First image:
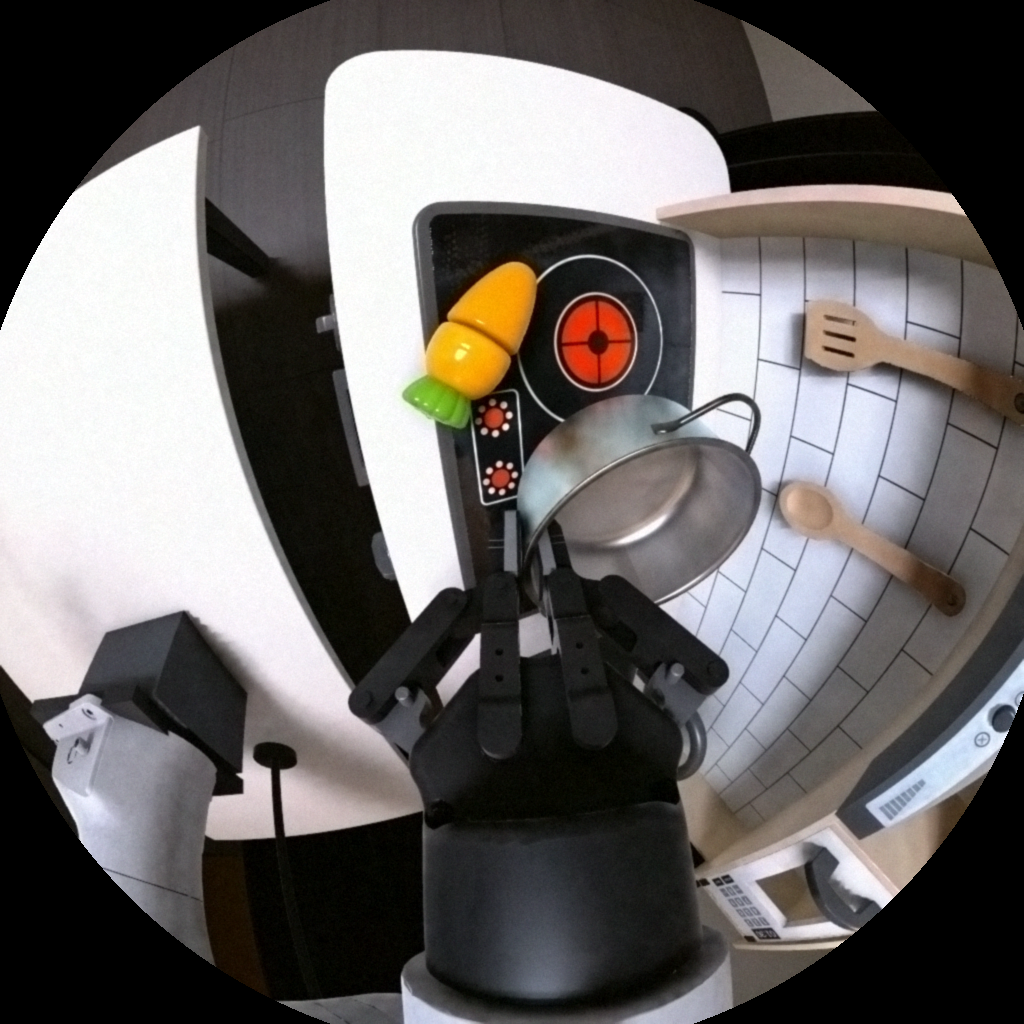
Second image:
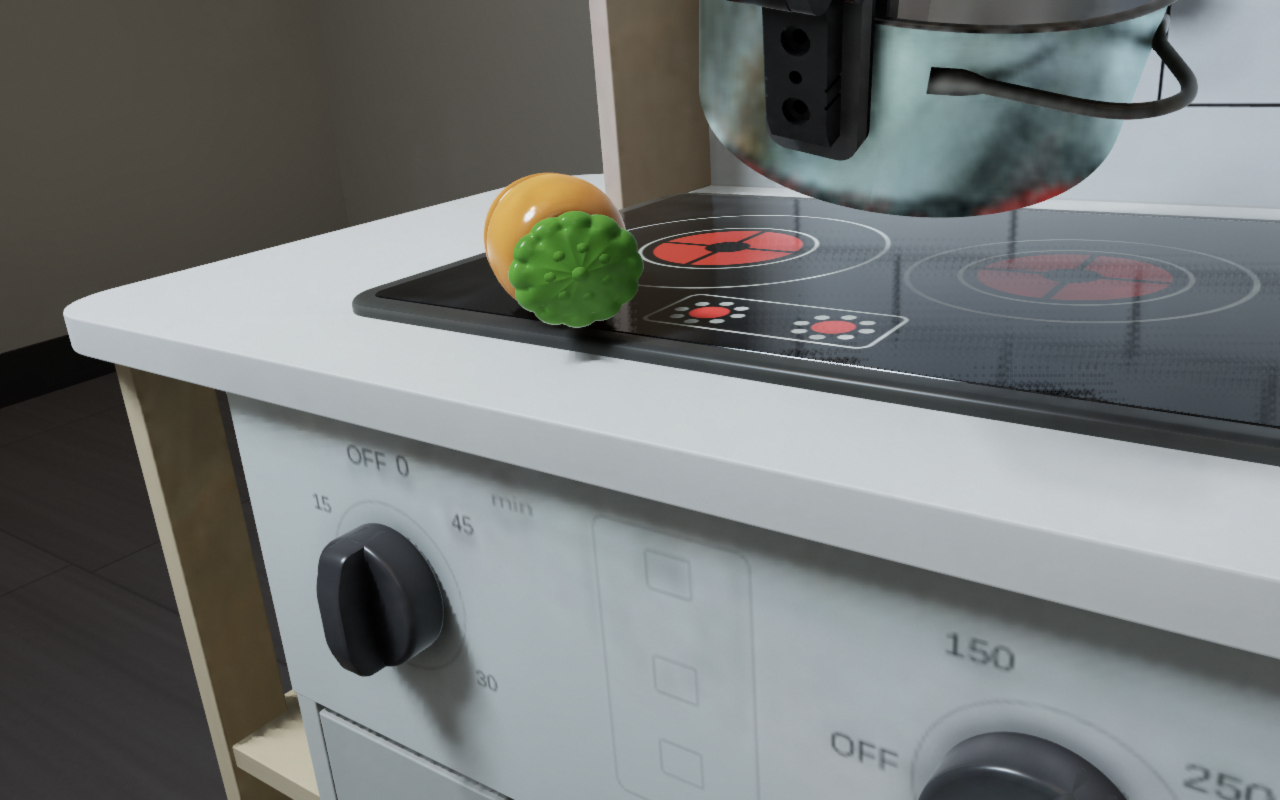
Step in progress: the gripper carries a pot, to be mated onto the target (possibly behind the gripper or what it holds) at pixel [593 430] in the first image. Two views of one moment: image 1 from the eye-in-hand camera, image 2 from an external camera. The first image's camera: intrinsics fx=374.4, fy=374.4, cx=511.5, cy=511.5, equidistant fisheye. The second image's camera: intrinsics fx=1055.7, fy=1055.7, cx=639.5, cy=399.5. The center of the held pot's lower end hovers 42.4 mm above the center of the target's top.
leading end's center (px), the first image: (613, 478)
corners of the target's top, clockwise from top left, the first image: (427, 214), (690, 241), (668, 555), (483, 627)
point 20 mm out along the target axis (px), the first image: (612, 439)
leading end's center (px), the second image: (897, 128)
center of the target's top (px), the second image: (875, 262)
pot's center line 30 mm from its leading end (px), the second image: (917, 19)
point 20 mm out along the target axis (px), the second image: (876, 197)
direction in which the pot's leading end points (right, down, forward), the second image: [-0.01, 0.76, 0.65]
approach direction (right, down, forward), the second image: [0.07, 0.93, 0.35]
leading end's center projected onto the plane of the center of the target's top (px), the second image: (895, 278)
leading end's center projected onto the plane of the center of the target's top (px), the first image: (572, 454)

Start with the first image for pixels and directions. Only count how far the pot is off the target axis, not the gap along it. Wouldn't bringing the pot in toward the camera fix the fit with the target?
No

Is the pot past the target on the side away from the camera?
No

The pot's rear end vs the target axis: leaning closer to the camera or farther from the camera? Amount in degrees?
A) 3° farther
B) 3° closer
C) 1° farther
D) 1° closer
B

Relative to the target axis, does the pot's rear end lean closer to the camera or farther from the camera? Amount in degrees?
closer, 3°

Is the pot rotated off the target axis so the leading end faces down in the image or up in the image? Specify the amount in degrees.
up, 20°

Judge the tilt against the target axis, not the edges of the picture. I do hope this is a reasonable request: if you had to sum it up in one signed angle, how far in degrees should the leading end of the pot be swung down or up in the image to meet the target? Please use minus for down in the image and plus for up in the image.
-20°
